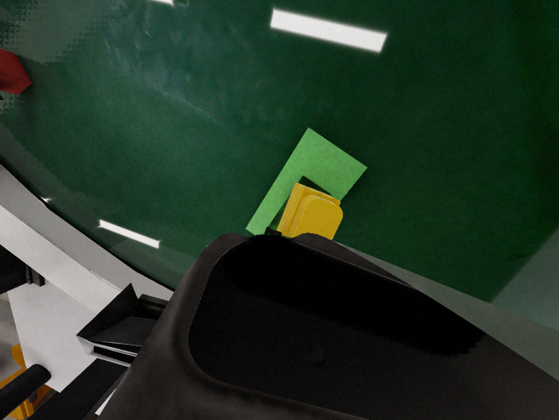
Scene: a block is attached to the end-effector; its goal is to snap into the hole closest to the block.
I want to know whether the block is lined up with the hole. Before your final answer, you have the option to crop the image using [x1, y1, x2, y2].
[220, 150, 360, 290]
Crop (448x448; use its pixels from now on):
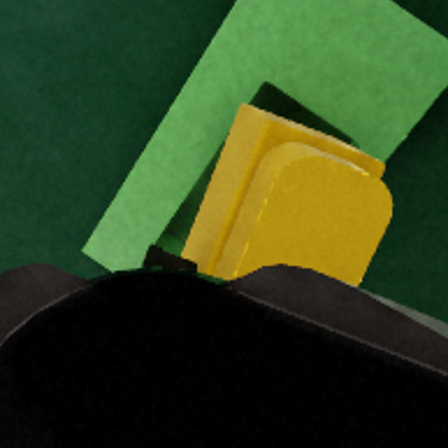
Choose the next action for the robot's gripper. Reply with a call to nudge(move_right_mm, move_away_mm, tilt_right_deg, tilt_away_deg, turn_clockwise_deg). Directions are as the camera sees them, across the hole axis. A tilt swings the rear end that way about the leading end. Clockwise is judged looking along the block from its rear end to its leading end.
nudge(-0.7, -2.7, -13, 3, 12)
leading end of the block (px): (249, 215)
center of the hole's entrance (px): (250, 199)
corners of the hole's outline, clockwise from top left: (265, 79), (362, 145), (238, 305), (152, 246)
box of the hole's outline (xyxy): [152, 79, 362, 305]
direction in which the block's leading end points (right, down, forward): [-0.06, -0.26, 0.96]
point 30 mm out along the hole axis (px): (243, 230)
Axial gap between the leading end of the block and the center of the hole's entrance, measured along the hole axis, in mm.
Can't tell exactly at this size: roughly 3 to 22 mm. A closer look would settle it.
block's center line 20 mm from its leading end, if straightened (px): (244, 237)
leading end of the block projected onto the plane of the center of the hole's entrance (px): (251, 207)
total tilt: 14°
